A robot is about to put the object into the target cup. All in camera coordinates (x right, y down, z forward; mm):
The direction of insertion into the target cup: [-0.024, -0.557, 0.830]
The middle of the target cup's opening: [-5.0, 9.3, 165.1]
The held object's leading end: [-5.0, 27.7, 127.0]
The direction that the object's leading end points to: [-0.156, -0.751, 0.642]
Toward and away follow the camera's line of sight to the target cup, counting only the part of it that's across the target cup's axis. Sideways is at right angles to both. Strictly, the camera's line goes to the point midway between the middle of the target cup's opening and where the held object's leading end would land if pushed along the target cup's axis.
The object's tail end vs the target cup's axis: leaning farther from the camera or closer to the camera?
farther
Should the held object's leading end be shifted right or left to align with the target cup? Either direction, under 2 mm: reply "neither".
neither
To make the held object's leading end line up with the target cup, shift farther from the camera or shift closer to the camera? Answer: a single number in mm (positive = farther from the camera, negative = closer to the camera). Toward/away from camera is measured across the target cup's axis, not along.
5.9
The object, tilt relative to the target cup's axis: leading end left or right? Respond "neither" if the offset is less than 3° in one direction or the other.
left
